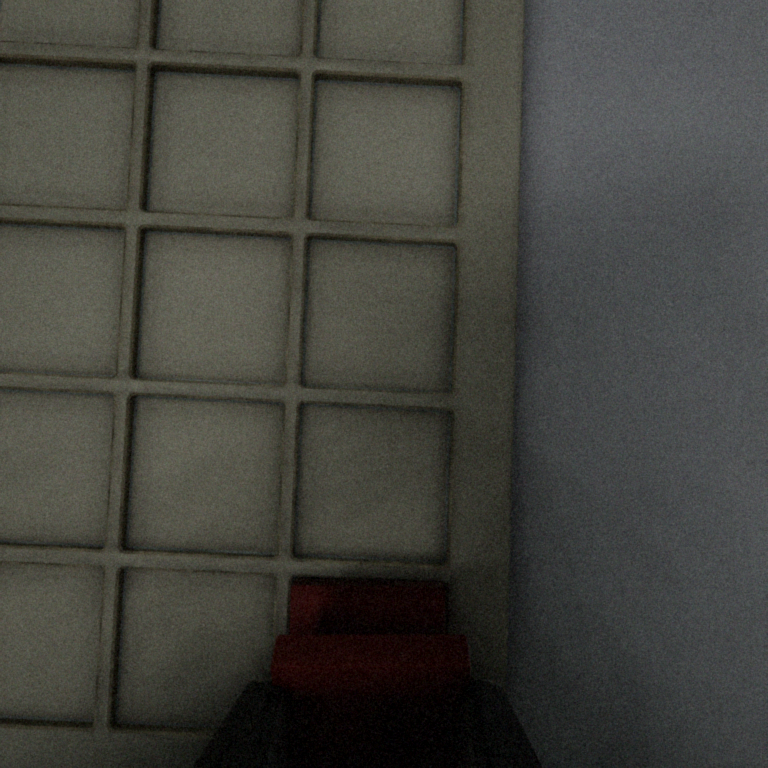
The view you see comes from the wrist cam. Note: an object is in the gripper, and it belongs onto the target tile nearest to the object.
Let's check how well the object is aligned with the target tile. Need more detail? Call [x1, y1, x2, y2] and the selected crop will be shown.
[210, 448, 530, 768]
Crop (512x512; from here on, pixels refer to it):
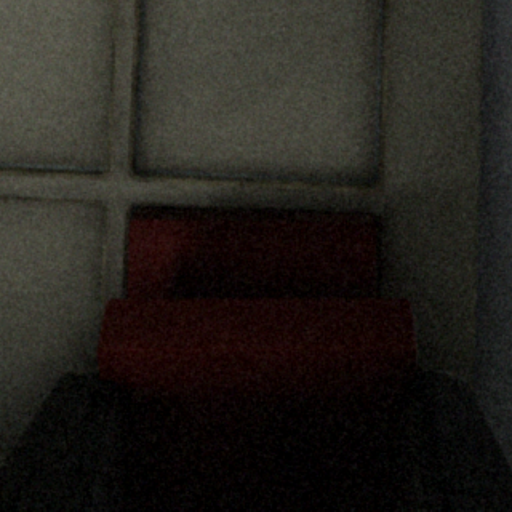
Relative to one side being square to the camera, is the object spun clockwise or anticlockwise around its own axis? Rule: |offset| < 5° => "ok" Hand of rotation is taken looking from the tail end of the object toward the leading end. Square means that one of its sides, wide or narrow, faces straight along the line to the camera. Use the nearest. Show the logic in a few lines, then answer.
Across its leading end, its midline runs from (116, 399) to (405, 399)
Square to the camera, that would run from (116, 396) to (405, 403)
So it's rolled about 2° anticlockwise
Answer: ok
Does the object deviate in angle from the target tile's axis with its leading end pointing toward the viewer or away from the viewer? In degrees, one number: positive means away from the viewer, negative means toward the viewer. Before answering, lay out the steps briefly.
Leading end at (261, 399)
10 mm back along its center line: (258, 508)
If it were straight, that would be at (260, 446)
The difference has a component of 70.3 px away from the viewer
At about 13.12 px/mm, that's 70.3 / 13.12 = 5.4 mm
Its tail end leans asin(5.4 / 10) = 33° that way, so its leading end points toward the viewer
Answer: -33
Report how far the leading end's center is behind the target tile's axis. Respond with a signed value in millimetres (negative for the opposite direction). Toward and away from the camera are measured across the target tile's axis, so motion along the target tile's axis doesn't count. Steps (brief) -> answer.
Leading end at (261, 399), target tile at (250, 347)
Gap along the axis ≈ 15.9 mm
Pushed straight on, it lands at (261, 342)
Its miss has a component of 5.8 px toward the viewer
Scale that way ≈ 10.19 px/mm
Offset = 5.8 / 10.19 = 0.6 mm
Answer: -0.6
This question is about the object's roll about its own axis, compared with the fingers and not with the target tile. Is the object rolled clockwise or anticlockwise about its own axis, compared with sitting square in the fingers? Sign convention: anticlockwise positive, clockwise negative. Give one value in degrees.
2
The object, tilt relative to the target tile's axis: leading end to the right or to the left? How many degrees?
0°
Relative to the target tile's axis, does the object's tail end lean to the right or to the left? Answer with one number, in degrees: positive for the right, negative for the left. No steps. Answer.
0
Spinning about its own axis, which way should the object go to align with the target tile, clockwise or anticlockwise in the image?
It should go clockwise.
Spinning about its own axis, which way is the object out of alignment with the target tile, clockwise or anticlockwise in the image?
It's out anticlockwise.
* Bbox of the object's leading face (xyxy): [104, 296, 411, 491]
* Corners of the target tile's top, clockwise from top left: (128, 217), (378, 221), (374, 479), (120, 475)
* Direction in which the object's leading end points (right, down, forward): [0.01, -0.48, 0.88]
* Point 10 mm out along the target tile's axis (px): (249, 382)
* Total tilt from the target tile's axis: 32°
